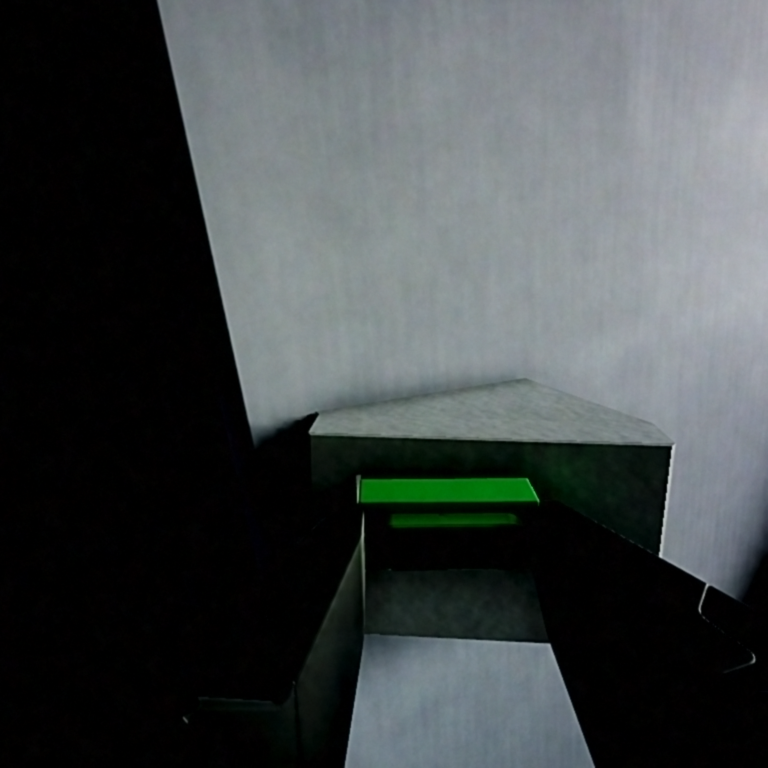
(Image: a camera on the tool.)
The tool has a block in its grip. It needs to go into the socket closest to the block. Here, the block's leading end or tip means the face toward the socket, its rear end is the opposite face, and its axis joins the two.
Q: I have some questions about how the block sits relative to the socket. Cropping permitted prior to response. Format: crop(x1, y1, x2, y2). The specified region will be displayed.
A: crop(290, 300, 630, 640)
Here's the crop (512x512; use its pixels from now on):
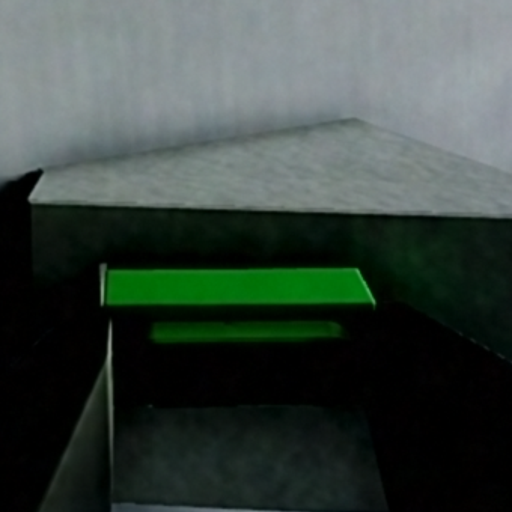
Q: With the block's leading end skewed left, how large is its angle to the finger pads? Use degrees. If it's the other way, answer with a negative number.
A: 0.2
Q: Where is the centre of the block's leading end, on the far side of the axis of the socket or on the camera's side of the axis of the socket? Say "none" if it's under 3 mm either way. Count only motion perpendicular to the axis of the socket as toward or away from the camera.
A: Camera's side
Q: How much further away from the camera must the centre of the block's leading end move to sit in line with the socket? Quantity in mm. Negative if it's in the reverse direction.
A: 5.4
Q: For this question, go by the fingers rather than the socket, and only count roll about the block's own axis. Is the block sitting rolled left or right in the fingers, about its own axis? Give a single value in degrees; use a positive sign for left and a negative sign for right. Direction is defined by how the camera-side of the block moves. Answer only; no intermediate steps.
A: -0.5
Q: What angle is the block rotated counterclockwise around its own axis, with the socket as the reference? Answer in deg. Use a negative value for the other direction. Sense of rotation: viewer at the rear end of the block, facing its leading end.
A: 0.5
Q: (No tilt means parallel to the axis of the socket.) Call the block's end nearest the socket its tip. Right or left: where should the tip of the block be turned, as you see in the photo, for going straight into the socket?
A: right
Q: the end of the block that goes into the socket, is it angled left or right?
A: left
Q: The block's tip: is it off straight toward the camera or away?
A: Toward, by 6.1°.
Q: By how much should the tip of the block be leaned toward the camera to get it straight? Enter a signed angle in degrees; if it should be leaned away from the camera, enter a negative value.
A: -6.1°
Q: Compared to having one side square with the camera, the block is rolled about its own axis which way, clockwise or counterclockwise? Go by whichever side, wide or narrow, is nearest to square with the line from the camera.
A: Clockwise
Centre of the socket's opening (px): (234, 334)
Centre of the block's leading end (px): (232, 316)
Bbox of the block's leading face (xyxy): [105, 266, 362, 365]
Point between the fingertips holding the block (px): (219, 349)
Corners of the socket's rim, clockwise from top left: (99, 263), (376, 272), (367, 403), (99, 392)
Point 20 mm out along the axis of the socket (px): (238, 417)
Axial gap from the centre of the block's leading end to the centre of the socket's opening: 6.7 mm
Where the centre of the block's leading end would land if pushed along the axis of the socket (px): (231, 293)
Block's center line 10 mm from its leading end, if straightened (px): (233, 356)
